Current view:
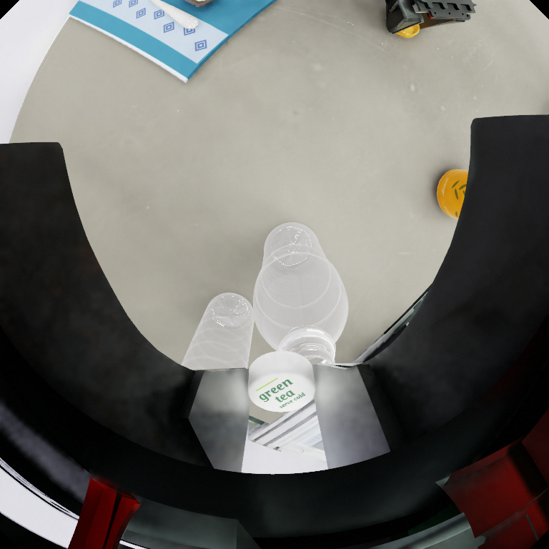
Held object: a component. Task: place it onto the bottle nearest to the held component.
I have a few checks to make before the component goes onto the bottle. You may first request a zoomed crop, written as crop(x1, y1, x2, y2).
crop(150, 280, 340, 470)
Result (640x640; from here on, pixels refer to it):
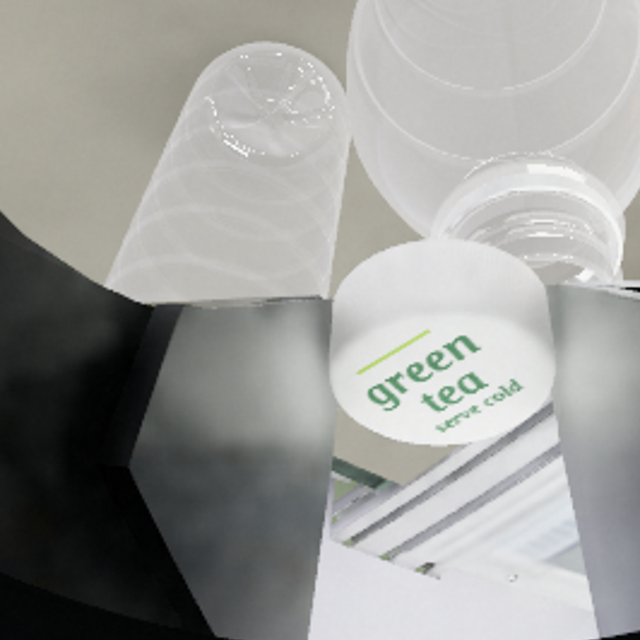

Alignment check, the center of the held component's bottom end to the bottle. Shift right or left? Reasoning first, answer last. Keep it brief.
Leading end at (440, 317), bottle at (537, 314)
Gap along the axis ≈ 5.1 mm
Pushed straight on, it lands at (440, 292)
Its miss has a component of 95.5 px left
Scale that way ≈ 6.84 px/mm
Offset = 95.5 / 6.84 = 14.0 mm
Answer: right

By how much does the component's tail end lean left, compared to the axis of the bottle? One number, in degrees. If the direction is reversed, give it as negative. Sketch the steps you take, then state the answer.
Leading end at (440, 317)
10 mm back along its center line: (442, 371)
If it were straight, that would be at (440, 370)
The difference has a component of 1.6 px right
At about 7.62 px/mm, that's 1.6 / 7.62 = 0.2 mm
Its tail end leans asin(0.2 / 10) = 1° that way, so its leading end points left
Answer: -1

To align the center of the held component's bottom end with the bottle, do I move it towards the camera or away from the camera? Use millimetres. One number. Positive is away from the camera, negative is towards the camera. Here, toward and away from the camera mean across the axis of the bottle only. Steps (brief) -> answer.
Leading end at (440, 317), bottle at (537, 314)
Gap along the axis ≈ 5.1 mm
Pushed straight on, it lands at (440, 292)
Its miss has a component of 29.3 px towards the camera
Scale that way ≈ 4.75 px/mm
Offset = 29.3 / 4.75 = 6.2 mm
Answer: 6.2

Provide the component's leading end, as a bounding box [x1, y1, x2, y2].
[332, 238, 548, 384]

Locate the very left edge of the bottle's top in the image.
(453, 321)

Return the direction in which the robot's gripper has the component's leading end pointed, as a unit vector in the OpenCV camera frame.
[-0.01, -0.42, 0.91]

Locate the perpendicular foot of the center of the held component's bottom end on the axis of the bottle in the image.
(540, 339)
